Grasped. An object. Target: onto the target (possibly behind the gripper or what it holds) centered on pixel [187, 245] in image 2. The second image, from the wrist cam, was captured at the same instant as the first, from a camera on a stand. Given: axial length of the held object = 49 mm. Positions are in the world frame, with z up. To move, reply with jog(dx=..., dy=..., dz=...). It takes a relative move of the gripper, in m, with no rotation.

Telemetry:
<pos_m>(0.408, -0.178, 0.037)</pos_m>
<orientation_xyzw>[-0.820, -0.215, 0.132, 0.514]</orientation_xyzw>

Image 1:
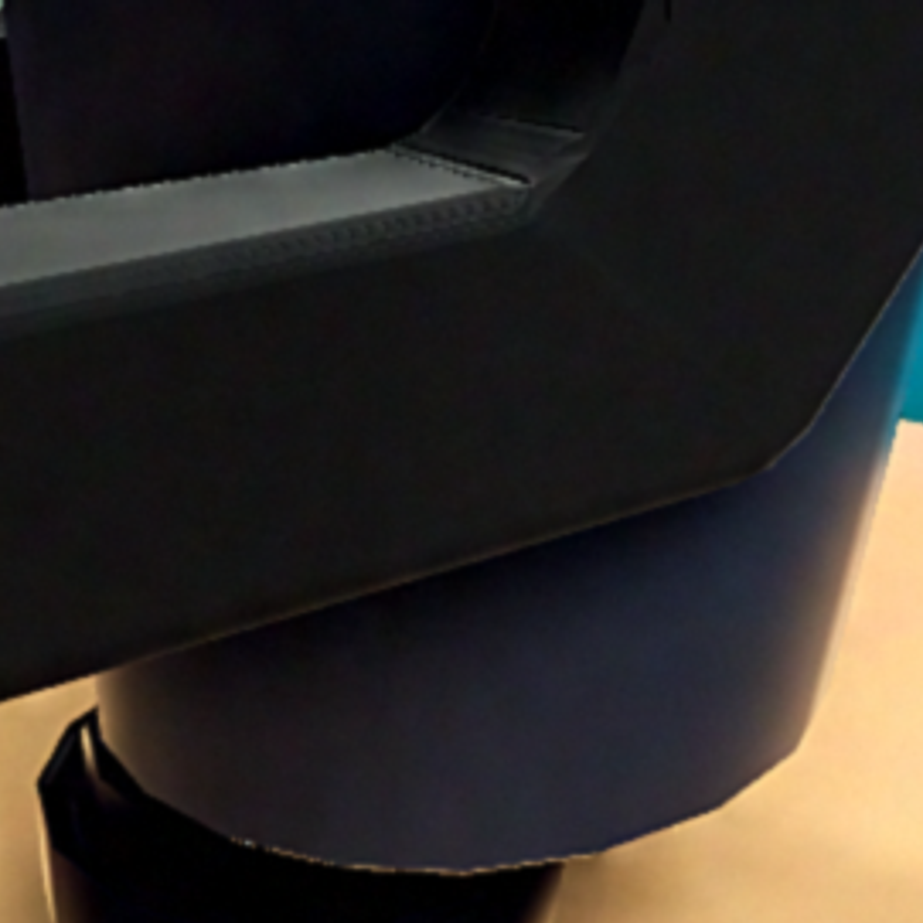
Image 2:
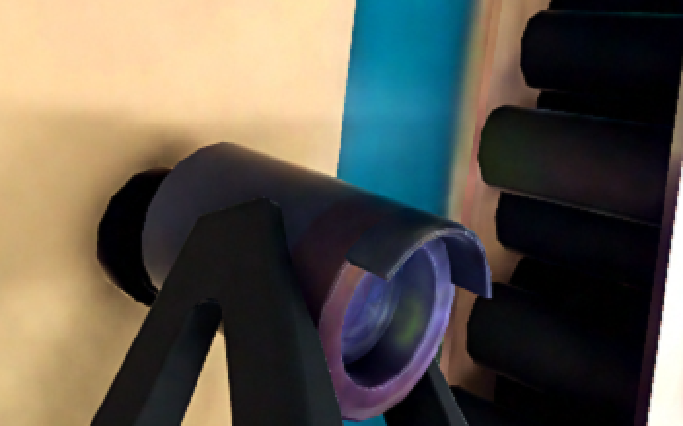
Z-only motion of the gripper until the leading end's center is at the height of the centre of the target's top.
jog(dx=0.000, dy=0.000, dz=-0.002)

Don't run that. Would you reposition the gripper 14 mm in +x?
jog(dx=0.014, dy=0.000, dz=0.000)
